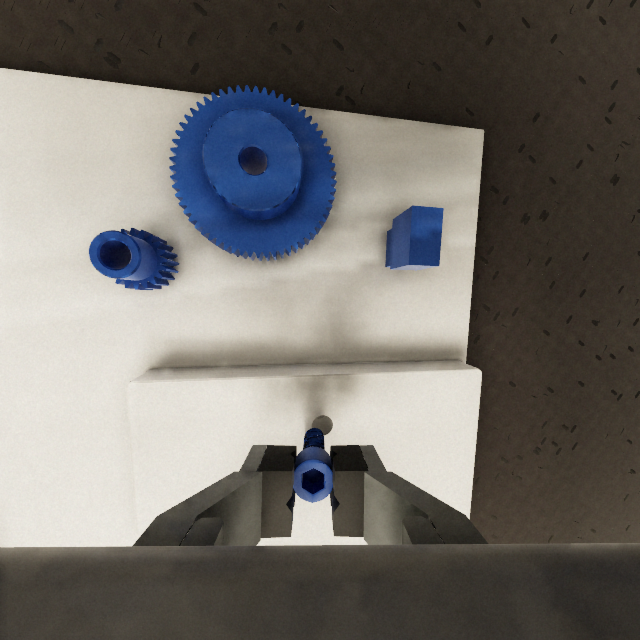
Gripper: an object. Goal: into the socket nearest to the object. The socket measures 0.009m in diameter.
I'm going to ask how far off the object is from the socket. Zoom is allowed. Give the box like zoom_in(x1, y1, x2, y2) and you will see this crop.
zoom_in(240, 390, 370, 520)
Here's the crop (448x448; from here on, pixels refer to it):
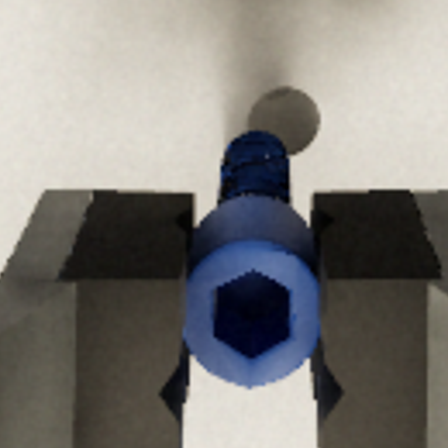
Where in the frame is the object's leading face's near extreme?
(248, 128)
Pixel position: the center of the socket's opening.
(284, 123)
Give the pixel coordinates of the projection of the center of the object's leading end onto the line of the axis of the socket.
(286, 132)
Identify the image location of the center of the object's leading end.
(255, 162)
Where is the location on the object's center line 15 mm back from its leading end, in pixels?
(253, 229)
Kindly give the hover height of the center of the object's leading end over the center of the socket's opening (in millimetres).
2.1 mm
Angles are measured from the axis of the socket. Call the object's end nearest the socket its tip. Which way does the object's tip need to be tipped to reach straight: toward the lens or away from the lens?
Toward the lens, by 9°.
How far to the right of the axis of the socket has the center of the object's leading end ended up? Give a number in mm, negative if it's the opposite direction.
-4.5
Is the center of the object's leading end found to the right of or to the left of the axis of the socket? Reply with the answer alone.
Left
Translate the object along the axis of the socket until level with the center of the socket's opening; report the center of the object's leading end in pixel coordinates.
(253, 152)
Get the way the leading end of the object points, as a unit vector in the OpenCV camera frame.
[-0.01, 0.03, 1.00]
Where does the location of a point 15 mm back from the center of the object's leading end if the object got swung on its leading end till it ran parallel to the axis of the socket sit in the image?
(272, 248)
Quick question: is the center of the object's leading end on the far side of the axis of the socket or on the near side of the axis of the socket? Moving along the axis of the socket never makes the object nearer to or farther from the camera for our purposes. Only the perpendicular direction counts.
Far side
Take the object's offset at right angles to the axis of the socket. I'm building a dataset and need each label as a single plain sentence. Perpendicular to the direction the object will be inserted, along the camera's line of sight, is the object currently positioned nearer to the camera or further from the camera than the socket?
It is positioned further from the camera.
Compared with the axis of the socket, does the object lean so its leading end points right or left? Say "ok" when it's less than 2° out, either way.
Right
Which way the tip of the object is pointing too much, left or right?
It points too much to the right.
